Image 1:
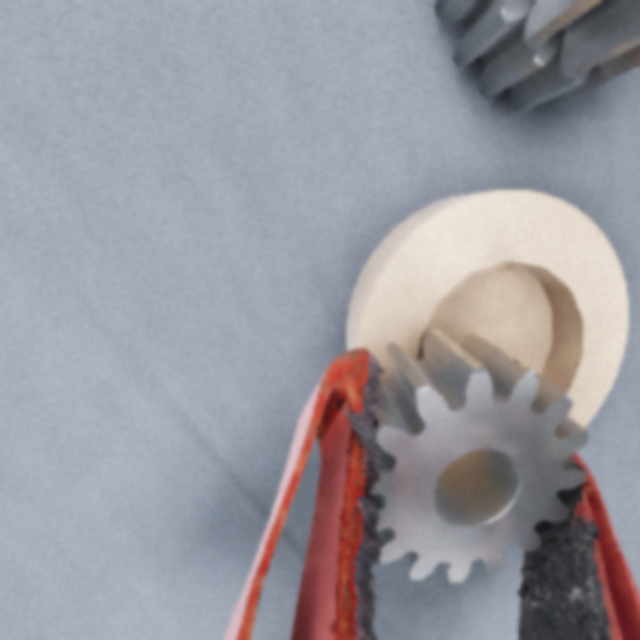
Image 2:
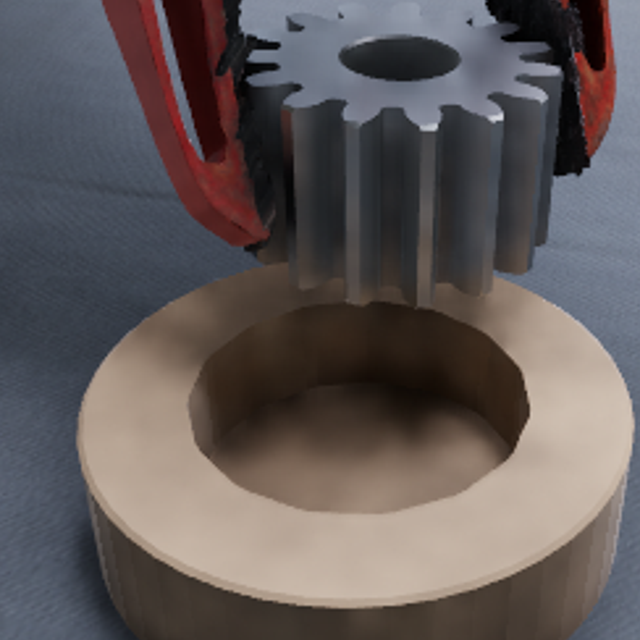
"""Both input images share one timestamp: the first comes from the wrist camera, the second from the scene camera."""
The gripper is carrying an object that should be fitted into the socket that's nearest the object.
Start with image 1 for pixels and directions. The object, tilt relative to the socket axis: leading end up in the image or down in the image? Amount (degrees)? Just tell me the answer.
0°
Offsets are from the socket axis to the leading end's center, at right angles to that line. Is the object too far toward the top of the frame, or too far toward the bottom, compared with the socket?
Too far toward the bottom
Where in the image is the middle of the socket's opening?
(504, 359)
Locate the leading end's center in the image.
(437, 426)
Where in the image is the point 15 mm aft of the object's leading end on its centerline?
(459, 460)
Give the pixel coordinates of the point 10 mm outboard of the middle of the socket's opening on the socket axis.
(523, 372)
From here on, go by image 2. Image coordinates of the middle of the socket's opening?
(360, 395)
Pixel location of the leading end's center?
(397, 227)
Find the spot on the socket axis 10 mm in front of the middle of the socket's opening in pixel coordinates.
(359, 334)
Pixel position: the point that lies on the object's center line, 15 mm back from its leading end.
(398, 129)
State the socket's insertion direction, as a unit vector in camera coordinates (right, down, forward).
[-0.04, 0.81, 0.59]
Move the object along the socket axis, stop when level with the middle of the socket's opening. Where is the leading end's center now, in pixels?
(396, 299)
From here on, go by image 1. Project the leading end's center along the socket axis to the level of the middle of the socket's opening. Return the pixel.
(422, 404)
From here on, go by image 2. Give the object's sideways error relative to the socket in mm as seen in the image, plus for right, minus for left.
+5 mm
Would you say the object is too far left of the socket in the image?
No
